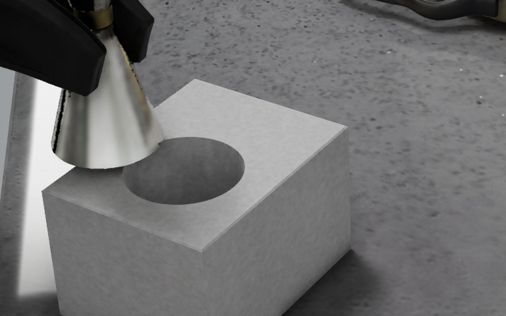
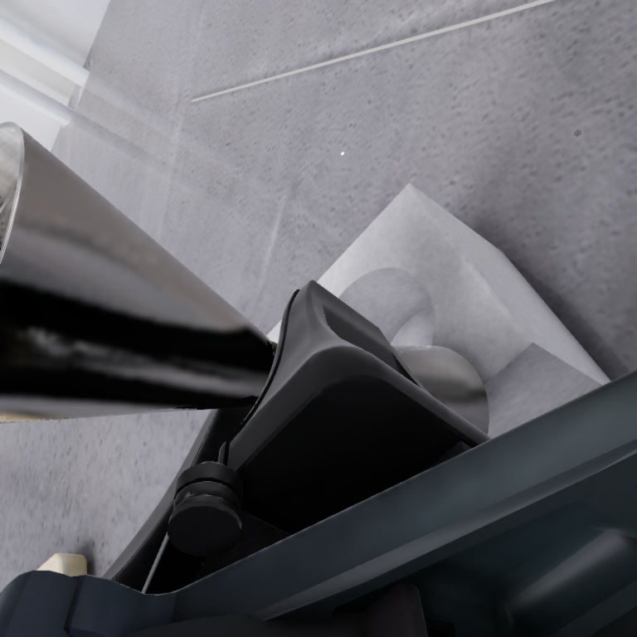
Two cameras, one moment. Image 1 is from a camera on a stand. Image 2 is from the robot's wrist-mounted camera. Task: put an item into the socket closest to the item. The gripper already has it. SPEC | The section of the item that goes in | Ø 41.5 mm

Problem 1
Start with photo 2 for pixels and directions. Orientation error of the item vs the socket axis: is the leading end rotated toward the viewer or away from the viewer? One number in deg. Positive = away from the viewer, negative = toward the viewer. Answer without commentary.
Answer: 0
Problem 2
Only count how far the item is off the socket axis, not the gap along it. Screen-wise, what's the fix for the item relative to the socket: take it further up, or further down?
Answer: Take it further up on the screen.
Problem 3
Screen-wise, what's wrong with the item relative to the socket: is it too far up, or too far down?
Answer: It's too far down on the screen.
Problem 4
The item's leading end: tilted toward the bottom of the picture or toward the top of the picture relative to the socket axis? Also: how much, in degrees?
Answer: up, 1°
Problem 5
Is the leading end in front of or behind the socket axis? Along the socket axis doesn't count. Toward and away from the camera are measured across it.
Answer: in front
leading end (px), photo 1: [107, 139]
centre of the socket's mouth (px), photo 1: [183, 169]
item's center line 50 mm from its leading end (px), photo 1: [93, 17]
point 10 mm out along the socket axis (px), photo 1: [181, 146]
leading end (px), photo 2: [417, 424]
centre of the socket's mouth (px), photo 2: [371, 337]
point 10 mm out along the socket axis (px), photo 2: [348, 327]
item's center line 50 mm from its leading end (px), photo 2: [270, 376]
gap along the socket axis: 0.26 cm
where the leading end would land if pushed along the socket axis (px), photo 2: [423, 426]
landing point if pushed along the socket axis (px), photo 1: [108, 144]
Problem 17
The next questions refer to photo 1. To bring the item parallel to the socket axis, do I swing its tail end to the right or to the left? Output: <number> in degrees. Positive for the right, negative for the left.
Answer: 0
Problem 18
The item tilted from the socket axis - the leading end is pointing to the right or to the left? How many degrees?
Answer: 0°
